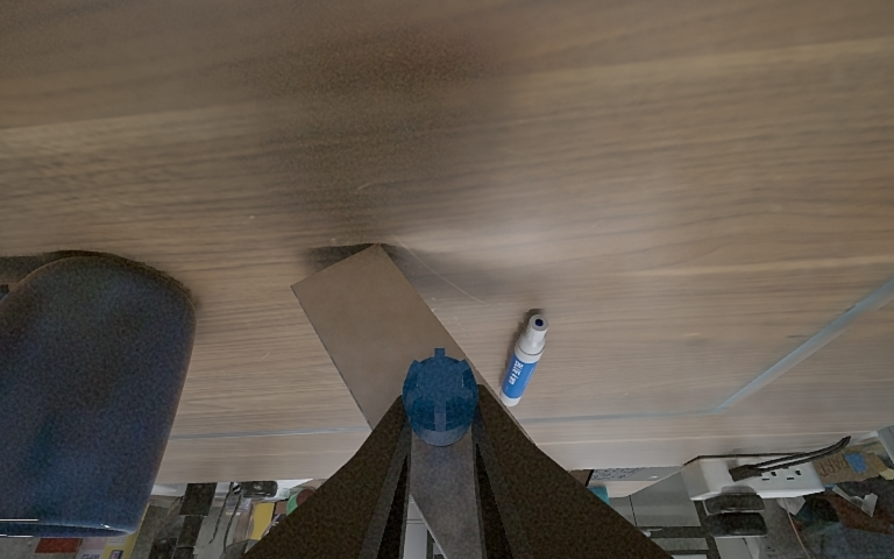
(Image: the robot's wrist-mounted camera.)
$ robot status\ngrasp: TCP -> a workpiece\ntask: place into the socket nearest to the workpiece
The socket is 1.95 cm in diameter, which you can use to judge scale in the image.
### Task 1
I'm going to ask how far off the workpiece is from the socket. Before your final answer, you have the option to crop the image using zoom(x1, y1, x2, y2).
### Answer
zoom(320, 290, 530, 500)
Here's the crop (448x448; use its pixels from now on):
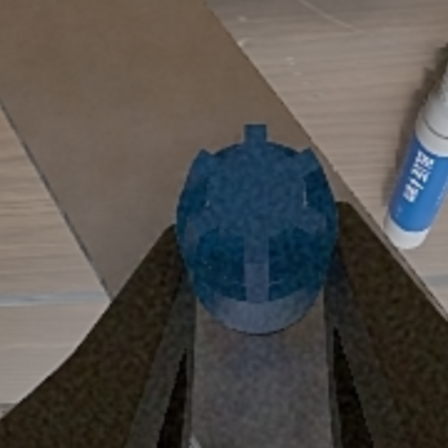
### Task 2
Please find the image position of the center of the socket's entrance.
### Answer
[259, 270]
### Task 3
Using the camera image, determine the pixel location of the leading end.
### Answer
[257, 261]
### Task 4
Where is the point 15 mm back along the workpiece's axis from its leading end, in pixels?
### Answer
[257, 228]
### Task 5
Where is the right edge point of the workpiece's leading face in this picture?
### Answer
[325, 261]
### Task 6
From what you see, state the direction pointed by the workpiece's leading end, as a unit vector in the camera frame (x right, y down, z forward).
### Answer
[-0.01, 0.53, 0.85]
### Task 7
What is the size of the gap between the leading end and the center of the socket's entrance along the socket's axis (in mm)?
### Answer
24.4
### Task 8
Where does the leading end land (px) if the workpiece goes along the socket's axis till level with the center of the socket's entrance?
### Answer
[257, 311]
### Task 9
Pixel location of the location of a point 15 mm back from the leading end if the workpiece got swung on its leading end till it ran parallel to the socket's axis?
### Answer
[257, 221]
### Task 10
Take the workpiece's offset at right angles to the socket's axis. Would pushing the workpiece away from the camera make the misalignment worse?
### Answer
No
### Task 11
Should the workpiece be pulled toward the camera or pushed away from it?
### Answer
pushed
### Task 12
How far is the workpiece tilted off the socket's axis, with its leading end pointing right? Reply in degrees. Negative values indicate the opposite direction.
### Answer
0
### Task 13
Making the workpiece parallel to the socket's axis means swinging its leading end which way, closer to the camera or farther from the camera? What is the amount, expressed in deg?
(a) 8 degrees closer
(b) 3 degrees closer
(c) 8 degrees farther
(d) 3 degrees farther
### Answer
b
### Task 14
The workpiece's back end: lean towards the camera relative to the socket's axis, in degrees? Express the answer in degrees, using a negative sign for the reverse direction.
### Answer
3
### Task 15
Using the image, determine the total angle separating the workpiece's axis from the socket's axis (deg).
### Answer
3
